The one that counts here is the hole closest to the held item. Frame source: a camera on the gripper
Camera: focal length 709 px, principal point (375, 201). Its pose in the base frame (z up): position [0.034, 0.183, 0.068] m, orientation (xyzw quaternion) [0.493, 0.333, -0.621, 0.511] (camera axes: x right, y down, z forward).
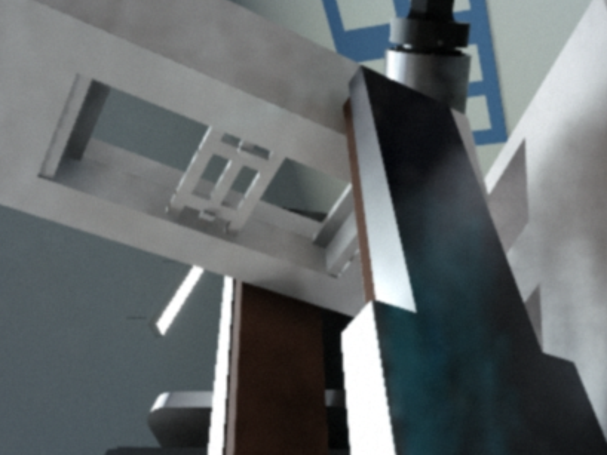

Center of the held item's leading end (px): (426, 225)
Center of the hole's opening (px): (480, 246)
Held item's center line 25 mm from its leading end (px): (305, 177)
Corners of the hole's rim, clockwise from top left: (525, 136), (532, 215), (438, 353), (443, 268)
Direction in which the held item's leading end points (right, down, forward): [0.85, 0.34, 0.40]
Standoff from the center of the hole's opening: 13.6 mm
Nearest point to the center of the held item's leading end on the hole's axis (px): (417, 222)
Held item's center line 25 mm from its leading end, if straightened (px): (298, 176)
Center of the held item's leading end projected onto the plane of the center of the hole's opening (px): (493, 250)
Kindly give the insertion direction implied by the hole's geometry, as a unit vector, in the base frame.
[0.31, -0.49, -0.81]
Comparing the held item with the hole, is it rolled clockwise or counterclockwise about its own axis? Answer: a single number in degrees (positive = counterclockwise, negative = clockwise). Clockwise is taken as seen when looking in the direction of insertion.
+3
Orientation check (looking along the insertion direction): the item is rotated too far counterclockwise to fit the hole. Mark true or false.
True
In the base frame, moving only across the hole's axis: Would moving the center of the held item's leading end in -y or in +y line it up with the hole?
-y
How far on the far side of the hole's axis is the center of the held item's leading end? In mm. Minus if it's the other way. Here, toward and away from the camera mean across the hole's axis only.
-8.8
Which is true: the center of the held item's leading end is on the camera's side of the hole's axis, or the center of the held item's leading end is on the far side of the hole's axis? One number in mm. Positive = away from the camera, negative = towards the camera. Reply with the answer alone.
-8.8
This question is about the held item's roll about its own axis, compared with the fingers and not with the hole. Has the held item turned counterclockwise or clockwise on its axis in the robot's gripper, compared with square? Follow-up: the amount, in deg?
3 deg counterclockwise
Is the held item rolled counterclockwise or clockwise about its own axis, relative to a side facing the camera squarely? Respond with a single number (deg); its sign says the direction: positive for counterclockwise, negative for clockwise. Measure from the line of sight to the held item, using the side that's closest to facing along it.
-34
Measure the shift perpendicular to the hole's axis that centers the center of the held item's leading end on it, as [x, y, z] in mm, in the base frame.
[-2.6, -7.6, 3.6]
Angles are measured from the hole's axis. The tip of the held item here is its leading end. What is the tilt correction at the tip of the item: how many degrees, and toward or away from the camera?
16° toward the camera
